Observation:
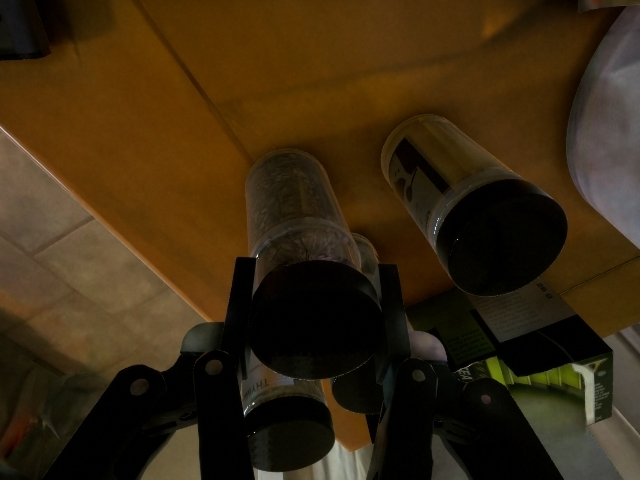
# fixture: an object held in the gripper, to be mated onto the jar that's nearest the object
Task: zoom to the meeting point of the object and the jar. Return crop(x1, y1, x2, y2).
crop(200, 140, 450, 390)
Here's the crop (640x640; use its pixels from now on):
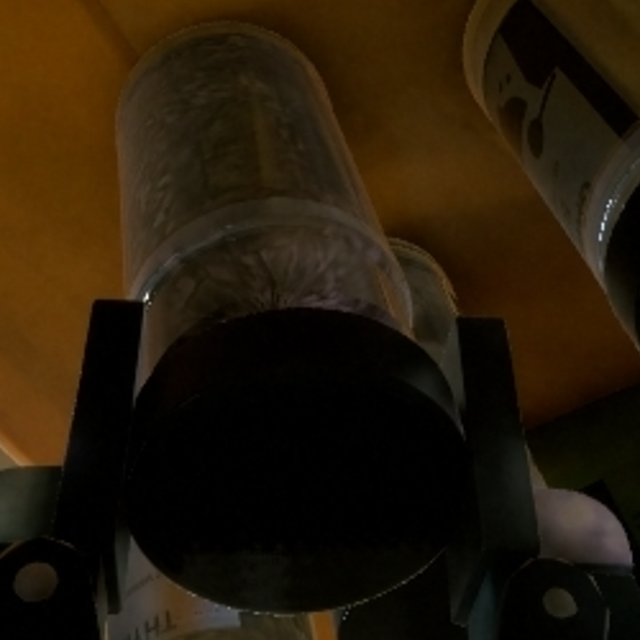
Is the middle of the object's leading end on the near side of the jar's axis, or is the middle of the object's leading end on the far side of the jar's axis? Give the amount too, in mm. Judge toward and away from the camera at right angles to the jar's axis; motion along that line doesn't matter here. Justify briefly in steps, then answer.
Leading end at (293,438), jar at (273,343)
Gap along the axis ≈ 18.0 mm
Pushed straight on, it lands at (275,355)
Its miss has a component of 12.2 px to the far side
Scale that way ≈ 5.13 px/mm
Offset = 12.2 / 5.13 = 2.4 mm
Final answer: 2.4 mm to the far side
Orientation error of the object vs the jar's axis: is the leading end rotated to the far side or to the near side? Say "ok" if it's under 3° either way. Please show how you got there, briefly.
Leading end at (293,438)
10 mm back along its center line: (299,492)
If it were straight, that would be at (306,492)
The difference has a component of 1.4 px to the near side
At about 5.35 px/mm, that's 1.4 / 5.35 = 0.3 mm
Its tail end leans asin(0.3 / 10) = 2° that way, so its leading end points to the far side
Final answer: ok
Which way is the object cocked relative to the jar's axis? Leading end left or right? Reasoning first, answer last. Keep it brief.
Leading end at (293,438)
10 mm back along its center line: (299,492)
If it were straight, that would be at (306,492)
The difference has a component of 6.4 px left
At about 7.74 px/mm, that's 6.4 / 7.74 = 0.8 mm
Its tail end leans asin(0.8 / 10) = 5° that way, so its leading end points right
Final answer: Right
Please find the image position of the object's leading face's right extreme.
(456,410)
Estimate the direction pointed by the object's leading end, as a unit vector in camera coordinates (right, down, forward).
[-0.08, -0.55, 0.83]
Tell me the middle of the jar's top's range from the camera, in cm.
16.1 cm
